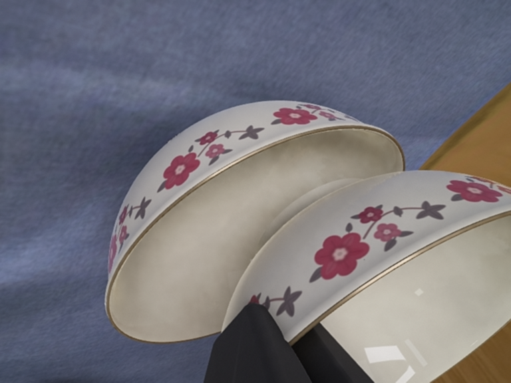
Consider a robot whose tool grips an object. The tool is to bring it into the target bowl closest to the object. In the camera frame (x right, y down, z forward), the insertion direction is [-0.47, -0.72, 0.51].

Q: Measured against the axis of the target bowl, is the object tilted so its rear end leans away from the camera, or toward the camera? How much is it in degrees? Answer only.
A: toward, 6°
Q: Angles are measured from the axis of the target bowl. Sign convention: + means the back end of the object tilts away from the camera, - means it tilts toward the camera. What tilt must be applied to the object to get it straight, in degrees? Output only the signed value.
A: +6
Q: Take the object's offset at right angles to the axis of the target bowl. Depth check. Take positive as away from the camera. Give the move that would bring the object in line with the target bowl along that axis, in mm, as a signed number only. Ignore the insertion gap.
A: +2
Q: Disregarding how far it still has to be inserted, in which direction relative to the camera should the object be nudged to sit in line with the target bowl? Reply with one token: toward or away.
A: away
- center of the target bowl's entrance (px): [267, 250]
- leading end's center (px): [319, 231]
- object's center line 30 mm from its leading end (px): [384, 322]
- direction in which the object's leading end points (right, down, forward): [-0.44, -0.67, 0.60]
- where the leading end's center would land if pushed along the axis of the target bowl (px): [310, 218]
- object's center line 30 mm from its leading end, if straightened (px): [384, 326]
